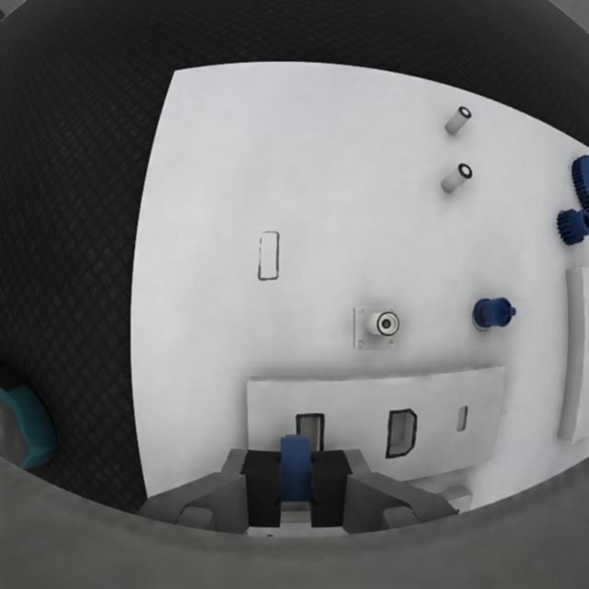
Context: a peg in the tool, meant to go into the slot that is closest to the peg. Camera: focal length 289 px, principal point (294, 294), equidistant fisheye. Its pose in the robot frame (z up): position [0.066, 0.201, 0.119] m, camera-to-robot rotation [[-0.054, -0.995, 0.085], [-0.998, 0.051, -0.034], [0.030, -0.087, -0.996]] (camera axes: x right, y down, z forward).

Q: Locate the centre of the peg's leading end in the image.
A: (294, 458)

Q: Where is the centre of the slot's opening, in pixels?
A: (310, 440)

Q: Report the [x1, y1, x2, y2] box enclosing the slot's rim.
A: [299, 417, 320, 462]

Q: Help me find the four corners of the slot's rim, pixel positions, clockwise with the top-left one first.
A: (300, 417), (320, 417), (319, 461), (299, 462)

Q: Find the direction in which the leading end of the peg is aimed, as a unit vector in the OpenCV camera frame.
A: [-0.02, 0.23, 0.97]

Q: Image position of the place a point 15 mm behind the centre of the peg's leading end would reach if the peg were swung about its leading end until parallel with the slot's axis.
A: (295, 479)

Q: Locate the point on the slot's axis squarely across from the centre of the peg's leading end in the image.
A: (312, 450)

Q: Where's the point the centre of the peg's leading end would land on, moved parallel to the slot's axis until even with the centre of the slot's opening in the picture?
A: (293, 447)

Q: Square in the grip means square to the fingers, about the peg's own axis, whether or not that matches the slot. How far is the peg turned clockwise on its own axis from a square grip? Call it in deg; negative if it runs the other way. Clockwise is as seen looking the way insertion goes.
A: 0

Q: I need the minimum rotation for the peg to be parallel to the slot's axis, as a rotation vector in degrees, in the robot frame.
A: [0, -9, 0]

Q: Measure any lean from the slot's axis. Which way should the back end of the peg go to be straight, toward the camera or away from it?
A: Away from the camera, by 9°.

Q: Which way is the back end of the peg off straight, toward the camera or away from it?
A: Toward the camera, by 9°.

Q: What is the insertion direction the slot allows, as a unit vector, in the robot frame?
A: [0.00, 0.00, -1.00]

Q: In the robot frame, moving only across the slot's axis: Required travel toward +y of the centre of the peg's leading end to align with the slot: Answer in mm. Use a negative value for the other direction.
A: -6.4

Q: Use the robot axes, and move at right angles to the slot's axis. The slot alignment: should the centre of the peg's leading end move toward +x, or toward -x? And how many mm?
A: 2.8 mm +x

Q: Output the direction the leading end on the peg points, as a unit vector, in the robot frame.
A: [-0.15, 0.00, -0.99]

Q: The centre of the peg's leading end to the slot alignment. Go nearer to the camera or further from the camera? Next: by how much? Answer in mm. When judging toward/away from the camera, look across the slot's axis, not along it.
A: 2.4 mm nearer

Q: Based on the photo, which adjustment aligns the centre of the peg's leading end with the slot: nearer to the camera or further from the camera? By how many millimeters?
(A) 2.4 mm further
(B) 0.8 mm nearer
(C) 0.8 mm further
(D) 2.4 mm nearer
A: D
